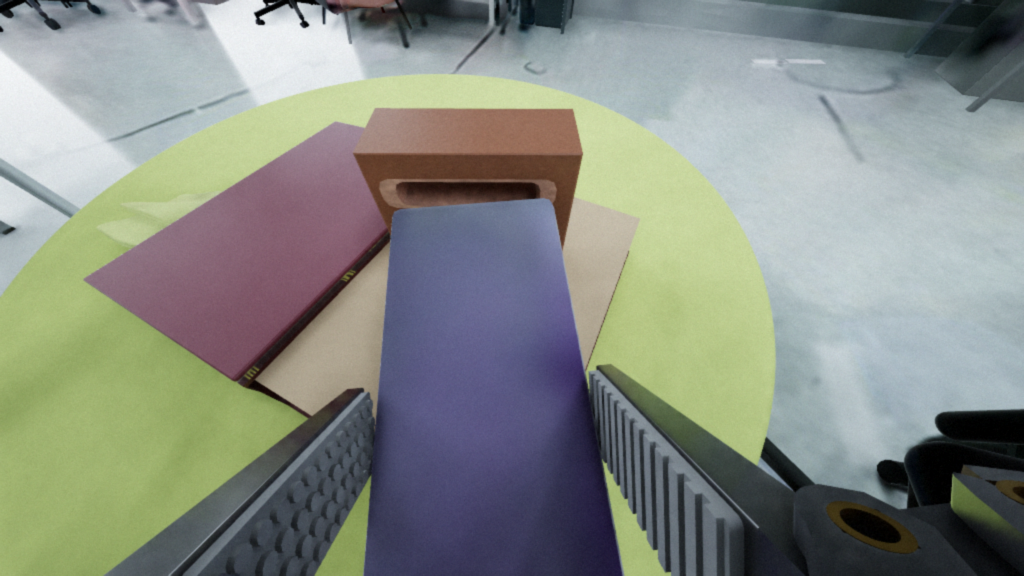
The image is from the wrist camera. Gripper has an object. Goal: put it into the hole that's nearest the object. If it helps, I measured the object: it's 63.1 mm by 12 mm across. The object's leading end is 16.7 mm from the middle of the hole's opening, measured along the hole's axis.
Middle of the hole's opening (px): [468, 194]
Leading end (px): [474, 209]
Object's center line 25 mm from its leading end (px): [477, 263]
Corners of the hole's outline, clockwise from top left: [392, 181], [541, 182], [539, 206], [401, 205]
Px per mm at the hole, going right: 2.3
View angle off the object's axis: 51 degrees
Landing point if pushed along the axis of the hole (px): [476, 182]
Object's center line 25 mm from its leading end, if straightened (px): [469, 257]

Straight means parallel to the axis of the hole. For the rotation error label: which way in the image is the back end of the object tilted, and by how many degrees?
Right, 7°

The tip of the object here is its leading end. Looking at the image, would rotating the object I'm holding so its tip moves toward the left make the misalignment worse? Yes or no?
Yes

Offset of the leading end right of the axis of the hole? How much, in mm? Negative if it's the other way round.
2.9

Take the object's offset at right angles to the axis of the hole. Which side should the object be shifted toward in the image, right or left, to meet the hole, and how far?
Left, 2.9 mm

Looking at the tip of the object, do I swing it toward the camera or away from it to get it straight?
Away

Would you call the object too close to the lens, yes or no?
Yes

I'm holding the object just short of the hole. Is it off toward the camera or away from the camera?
It's off toward the camera.
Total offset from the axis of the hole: 7.6 mm
